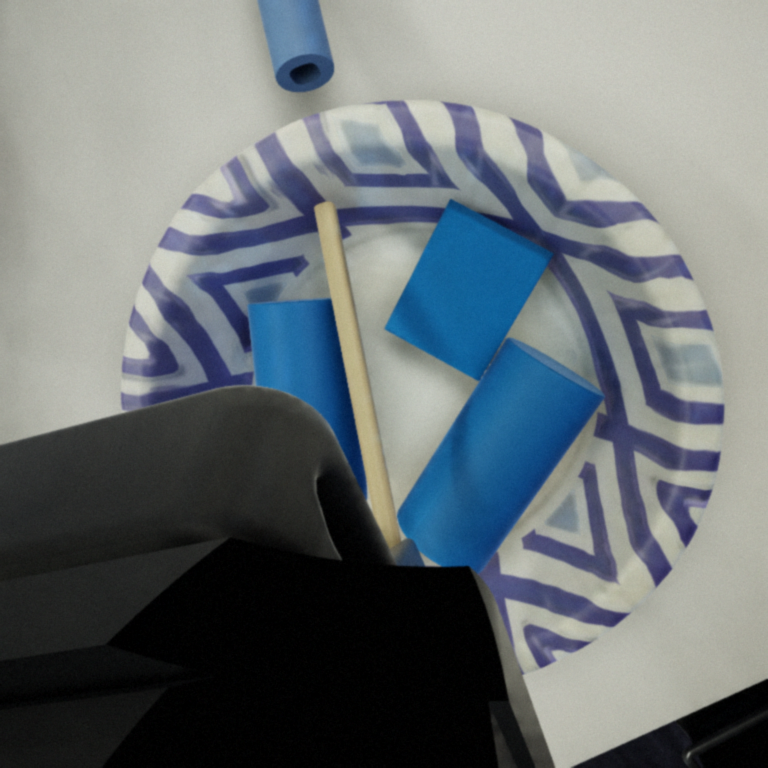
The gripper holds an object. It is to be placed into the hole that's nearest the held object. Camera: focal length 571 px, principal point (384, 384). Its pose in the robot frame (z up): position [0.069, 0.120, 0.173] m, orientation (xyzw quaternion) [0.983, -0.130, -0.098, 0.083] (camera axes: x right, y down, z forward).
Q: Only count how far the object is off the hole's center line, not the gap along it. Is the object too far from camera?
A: Yes
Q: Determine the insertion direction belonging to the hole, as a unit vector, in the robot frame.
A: [0.00, 0.98, -0.20]
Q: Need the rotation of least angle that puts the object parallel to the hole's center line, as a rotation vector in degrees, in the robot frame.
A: [7, 0, 1]
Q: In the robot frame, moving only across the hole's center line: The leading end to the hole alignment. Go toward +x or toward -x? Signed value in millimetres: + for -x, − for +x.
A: -4.5
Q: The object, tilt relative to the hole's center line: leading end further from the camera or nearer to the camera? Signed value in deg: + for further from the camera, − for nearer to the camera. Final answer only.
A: +6.4
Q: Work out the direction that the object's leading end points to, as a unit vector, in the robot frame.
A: [0.01, 0.95, -0.32]
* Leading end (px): (324, 206)
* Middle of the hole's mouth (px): (305, 74)
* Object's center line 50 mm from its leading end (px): (361, 395)
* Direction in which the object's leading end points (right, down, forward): [-0.19, -0.97, 0.17]
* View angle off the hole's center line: 57.3°
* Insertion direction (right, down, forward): [-0.23, -0.97, 0.06]
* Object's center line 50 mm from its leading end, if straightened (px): (369, 396)
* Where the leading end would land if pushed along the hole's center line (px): (297, 92)
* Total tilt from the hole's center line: 6.8°
